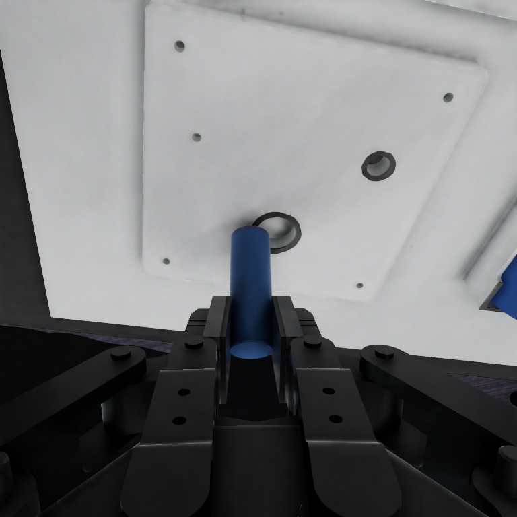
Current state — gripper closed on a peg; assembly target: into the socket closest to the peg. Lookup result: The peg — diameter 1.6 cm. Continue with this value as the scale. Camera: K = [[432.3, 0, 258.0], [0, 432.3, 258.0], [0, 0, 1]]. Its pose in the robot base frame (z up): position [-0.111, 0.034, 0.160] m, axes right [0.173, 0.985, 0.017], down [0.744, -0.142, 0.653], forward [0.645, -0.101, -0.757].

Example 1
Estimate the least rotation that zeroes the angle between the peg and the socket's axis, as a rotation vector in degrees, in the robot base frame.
[-2, -15, 0]

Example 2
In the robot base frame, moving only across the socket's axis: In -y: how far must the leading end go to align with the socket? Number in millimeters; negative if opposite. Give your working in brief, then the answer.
Move right ≈ 10.7 mm, along [0.13, 0.99, 0.00]
Move away from the camera ≈ 2.2 mm, along [0.99, -0.13, 0.00]
y: 10.7 × 0.99 + 2.2 × -0.13 = 10.3 mm
Answer: -10.3

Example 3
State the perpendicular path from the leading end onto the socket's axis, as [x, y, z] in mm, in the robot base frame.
[3.6, 10.3, 0.0]

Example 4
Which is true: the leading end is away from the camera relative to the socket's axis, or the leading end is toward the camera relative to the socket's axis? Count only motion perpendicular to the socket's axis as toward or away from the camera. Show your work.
Leading end at (250, 236), socket at (275, 233)
Gap along the axis ≈ 4.0 mm
Pushed straight in, it lands at (250, 230)
Its miss has a component of 4.2 px toward the camera
Scale that way ≈ 1.89 px/mm
Offset = 4.2 / 1.89 = 2.2 mm
Answer: Toward

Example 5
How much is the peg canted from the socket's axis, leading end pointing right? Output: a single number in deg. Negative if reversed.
0

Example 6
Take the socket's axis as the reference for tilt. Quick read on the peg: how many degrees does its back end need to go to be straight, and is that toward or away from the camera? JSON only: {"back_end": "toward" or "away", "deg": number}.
{"back_end": "toward", "deg": 15}

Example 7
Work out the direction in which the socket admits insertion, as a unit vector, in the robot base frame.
[0.00, 0.00, -1.00]

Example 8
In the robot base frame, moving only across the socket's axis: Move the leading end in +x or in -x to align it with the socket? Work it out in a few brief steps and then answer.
Move right ≈ 10.7 mm, along [0.13, 0.99, 0.00]
Move away from the camera ≈ 2.2 mm, along [0.99, -0.13, 0.00]
x: 10.7 × 0.13 + 2.2 × 0.99 = 3.6 mm
Answer: +x
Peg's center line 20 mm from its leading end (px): (250, 277)
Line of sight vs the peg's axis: 53°
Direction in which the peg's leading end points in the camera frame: [-0.02, -0.83, 0.56]
